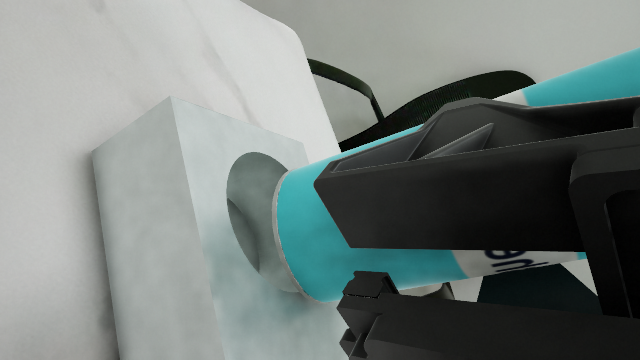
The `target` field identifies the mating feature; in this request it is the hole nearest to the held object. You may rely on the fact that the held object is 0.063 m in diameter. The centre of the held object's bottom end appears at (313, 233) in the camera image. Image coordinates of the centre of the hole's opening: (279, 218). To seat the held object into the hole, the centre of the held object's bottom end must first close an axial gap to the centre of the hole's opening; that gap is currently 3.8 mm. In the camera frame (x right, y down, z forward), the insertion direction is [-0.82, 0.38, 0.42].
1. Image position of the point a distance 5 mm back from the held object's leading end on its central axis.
(322, 231)

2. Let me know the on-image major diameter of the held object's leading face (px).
138 px

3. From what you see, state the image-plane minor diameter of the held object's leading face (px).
68 px

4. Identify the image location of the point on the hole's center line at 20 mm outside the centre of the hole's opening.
(317, 202)

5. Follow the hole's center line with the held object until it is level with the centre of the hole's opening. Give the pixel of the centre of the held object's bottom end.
(306, 236)

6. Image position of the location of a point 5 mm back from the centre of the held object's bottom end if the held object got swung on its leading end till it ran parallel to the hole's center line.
(322, 230)

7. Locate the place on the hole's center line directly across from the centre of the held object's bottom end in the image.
(286, 215)

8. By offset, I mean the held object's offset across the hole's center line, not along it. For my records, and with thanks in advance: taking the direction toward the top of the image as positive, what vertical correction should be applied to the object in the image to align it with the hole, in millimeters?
+12.0 mm

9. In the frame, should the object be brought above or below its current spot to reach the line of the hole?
Above

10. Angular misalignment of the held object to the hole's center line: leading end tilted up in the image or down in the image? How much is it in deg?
Up, 6 degrees

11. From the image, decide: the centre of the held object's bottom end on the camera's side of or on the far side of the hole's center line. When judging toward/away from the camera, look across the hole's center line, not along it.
Far side

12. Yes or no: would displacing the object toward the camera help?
Yes

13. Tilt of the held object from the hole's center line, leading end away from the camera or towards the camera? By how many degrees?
Away, 1 degree
